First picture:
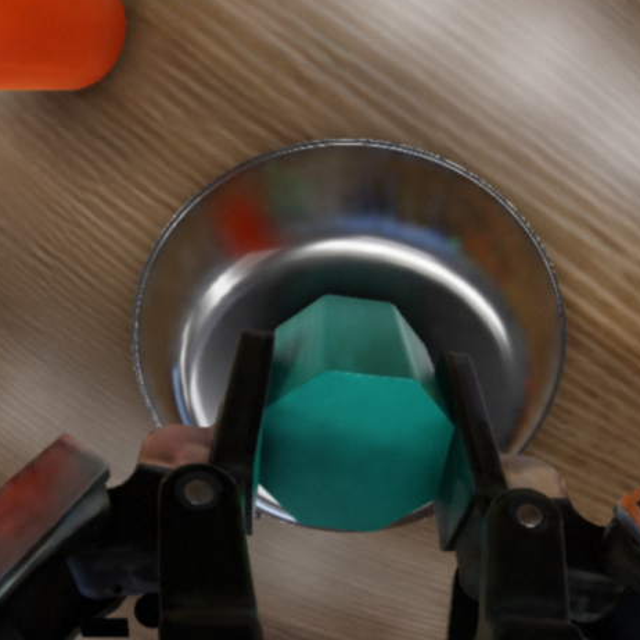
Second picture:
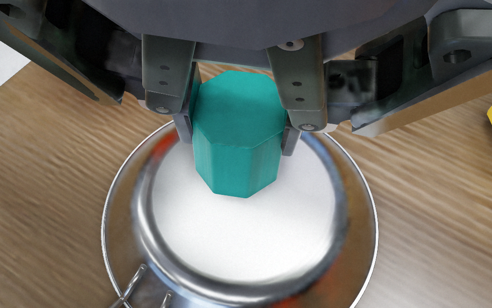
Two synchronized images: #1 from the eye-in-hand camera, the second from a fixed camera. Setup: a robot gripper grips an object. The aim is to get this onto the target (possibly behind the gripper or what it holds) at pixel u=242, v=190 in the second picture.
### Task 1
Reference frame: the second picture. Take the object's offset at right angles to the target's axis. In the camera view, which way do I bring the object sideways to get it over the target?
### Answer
To the right
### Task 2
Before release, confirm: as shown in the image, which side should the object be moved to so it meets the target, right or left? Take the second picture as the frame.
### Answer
Right
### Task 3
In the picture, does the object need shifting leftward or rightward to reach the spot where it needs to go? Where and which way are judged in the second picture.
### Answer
It needs shifting rightward.
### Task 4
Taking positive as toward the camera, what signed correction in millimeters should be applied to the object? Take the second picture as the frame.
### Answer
+13.4 mm
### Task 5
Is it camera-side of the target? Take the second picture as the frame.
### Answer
No.
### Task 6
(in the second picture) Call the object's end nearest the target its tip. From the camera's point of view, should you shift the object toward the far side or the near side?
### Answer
The near side
